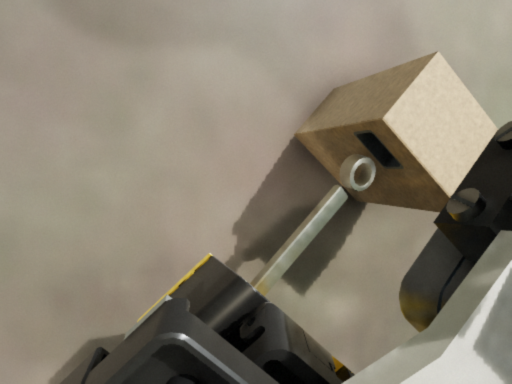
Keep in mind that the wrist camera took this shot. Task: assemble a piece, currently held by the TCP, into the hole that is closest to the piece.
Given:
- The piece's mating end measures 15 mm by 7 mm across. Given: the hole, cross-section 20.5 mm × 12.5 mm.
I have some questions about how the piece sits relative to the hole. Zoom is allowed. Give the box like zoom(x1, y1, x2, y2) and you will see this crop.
zoom(260, 60, 450, 250)
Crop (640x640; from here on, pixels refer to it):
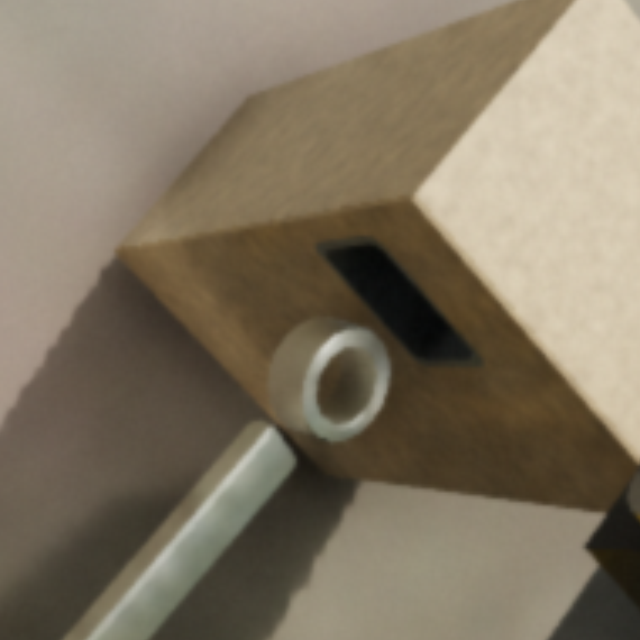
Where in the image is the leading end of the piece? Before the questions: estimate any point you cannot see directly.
x=365, y=336
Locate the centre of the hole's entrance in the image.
x=398, y=303
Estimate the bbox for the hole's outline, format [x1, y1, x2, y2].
[320, 242, 478, 359]
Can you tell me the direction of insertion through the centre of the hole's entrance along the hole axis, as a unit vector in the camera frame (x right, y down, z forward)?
[0.64, -0.74, 0.17]
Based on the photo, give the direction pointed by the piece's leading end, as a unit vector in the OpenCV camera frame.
[0.66, -0.73, 0.16]
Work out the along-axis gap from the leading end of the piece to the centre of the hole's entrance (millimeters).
5.9
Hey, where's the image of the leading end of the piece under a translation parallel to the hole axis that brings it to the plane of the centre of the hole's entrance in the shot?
x=393, y=302
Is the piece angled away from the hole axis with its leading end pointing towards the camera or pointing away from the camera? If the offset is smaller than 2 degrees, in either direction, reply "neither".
neither
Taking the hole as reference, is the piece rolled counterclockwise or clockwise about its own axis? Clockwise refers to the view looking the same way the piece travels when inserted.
clockwise
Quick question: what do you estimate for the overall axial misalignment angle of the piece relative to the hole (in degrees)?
1
